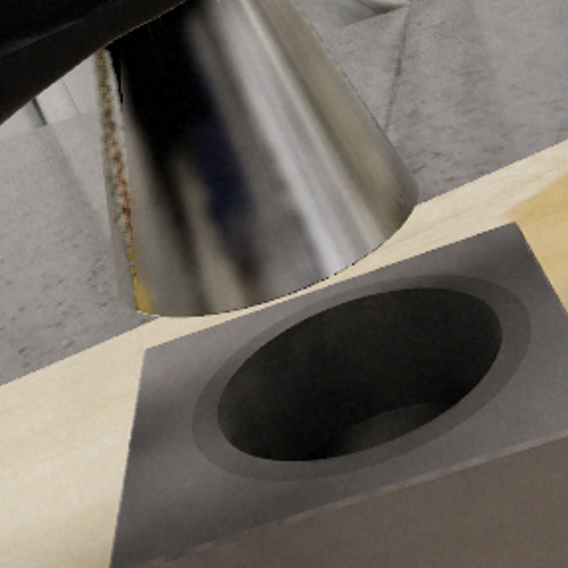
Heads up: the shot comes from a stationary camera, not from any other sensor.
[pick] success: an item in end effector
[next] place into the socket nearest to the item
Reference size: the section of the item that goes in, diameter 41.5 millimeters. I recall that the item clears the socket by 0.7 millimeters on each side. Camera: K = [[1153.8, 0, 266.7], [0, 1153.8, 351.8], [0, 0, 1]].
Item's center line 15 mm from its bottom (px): (226, 128)

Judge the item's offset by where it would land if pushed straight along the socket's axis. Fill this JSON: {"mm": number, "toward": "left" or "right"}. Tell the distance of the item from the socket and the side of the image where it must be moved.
{"mm": 5, "toward": "right"}

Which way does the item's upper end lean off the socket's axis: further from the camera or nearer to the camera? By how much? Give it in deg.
1 degree nearer
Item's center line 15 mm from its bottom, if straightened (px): (223, 129)

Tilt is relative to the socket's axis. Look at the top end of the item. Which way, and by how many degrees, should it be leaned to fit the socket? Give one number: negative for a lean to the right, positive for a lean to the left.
+2°

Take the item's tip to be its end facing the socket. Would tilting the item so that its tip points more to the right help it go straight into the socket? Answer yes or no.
yes
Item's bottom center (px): (265, 233)
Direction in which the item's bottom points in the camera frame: [0.32, 0.83, 0.46]

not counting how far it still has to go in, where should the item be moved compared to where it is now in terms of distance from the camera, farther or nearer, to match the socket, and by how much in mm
farther, 4 mm

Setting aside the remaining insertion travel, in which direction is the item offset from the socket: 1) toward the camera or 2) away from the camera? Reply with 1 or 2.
1
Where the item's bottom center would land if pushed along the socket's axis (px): (329, 392)
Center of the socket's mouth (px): (355, 367)
